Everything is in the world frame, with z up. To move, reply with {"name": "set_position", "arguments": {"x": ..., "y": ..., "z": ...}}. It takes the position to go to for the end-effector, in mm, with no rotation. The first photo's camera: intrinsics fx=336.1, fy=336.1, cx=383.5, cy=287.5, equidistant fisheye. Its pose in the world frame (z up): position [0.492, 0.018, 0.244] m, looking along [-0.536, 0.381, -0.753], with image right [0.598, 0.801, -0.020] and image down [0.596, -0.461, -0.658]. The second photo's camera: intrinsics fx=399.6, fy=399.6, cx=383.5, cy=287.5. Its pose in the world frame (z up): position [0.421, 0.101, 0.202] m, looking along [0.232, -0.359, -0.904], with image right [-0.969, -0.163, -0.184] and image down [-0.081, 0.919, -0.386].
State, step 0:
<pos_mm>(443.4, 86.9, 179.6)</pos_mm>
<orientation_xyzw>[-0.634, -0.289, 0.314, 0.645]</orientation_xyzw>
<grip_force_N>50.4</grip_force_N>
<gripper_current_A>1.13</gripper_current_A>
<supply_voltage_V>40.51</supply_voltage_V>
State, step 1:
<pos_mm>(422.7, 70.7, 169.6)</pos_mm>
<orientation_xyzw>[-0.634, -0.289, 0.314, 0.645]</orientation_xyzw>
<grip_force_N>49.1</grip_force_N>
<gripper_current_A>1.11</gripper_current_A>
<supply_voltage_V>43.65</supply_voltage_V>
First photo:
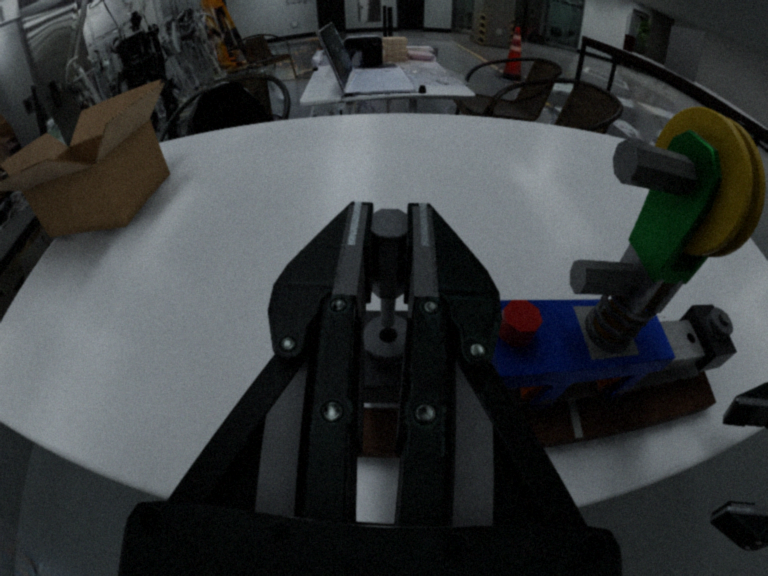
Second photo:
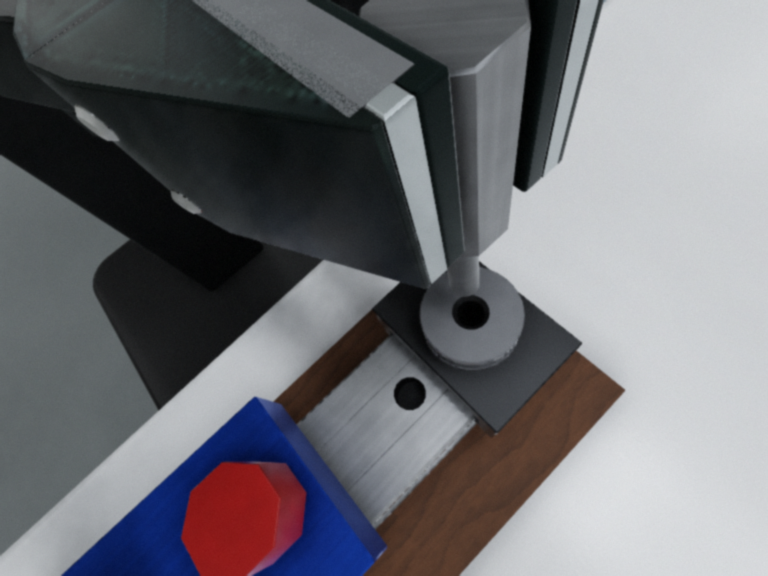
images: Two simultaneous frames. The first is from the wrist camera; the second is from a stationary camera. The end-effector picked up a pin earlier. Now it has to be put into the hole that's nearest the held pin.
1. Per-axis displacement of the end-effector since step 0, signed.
(-20.7, -16.2, -10.0)
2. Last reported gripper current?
1.11 A
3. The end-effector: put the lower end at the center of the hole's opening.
{"name": "set_position", "arguments": {"x": 421.2, "y": 72.1, "z": 157.0}}
